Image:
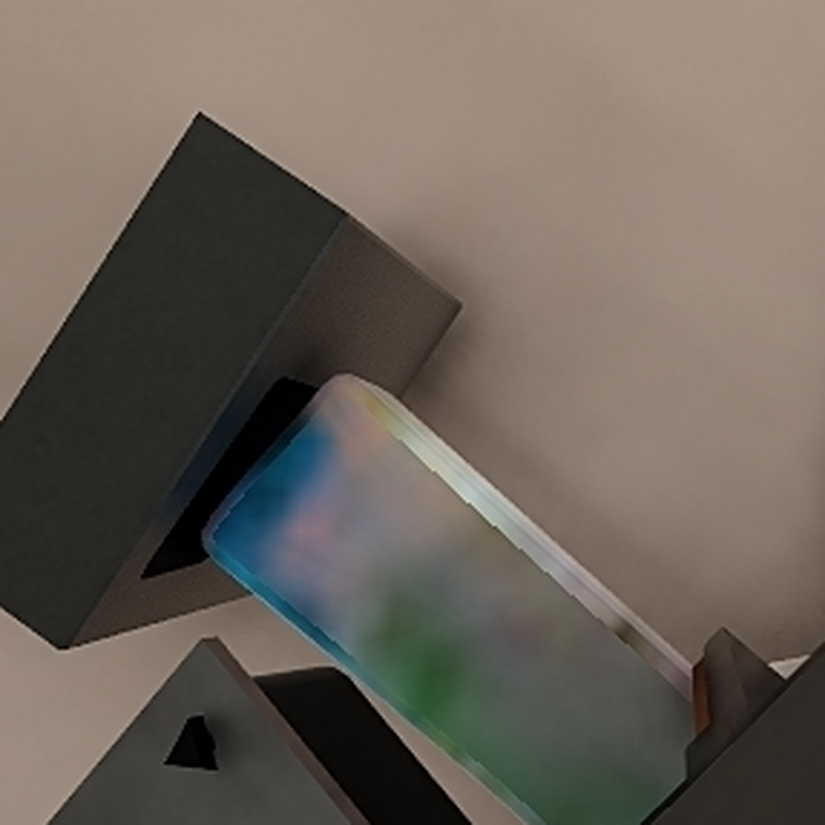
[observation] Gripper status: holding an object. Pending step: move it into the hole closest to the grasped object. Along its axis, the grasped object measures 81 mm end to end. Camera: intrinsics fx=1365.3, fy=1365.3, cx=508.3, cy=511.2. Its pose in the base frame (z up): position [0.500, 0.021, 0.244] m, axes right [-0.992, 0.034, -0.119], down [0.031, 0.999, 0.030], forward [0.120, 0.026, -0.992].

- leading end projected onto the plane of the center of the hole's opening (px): (270, 442)
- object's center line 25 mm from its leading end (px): (420, 569)
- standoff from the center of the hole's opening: 2.3 mm

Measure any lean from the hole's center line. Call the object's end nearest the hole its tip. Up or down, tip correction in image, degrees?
Down 6°

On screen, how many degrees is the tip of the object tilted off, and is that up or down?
6°, up
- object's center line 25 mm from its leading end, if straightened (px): (431, 555)

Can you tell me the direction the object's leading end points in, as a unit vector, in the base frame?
[0.74, -0.67, -0.01]

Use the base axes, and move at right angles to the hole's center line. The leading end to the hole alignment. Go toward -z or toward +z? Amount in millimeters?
5.1 mm +z
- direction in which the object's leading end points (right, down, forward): [-0.76, -0.65, 0.08]
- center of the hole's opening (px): (235, 478)
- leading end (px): (283, 451)
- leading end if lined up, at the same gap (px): (248, 487)
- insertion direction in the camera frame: [-0.82, -0.57, 0.08]

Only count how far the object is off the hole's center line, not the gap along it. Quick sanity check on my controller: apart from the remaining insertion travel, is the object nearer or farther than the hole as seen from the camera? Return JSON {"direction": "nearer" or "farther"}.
{"direction": "farther"}

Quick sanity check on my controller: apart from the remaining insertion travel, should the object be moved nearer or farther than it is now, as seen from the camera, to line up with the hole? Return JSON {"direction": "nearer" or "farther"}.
{"direction": "nearer"}

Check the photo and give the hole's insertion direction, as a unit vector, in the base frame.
[0.80, -0.59, 0.00]

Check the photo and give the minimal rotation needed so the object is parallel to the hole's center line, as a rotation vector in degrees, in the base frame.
[0, 0, 6]
